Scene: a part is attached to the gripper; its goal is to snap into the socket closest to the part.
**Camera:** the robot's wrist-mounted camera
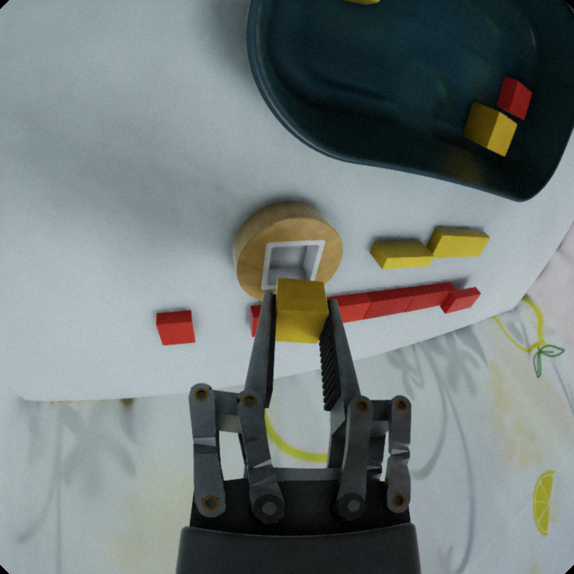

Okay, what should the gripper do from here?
Tilt the part's back end 13 deg right and 8 deg away from the camera, pivoting on its leading end. Move the part 4.6 mm right and 9.9 mm towards the camera. Then slide it straight in.
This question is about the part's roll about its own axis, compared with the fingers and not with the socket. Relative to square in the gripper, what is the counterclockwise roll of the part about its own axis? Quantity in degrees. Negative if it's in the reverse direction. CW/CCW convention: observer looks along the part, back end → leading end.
1
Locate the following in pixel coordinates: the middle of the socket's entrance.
[292, 265]
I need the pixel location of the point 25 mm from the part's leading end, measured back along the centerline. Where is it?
[298, 326]
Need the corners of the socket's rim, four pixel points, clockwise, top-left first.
[271, 247], [319, 244], [309, 281], [266, 285]
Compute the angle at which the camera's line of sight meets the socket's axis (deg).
45 deg
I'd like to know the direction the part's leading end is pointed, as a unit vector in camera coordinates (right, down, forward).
[-0.01, -0.68, 0.73]
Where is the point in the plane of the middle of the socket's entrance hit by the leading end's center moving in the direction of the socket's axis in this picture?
[289, 278]
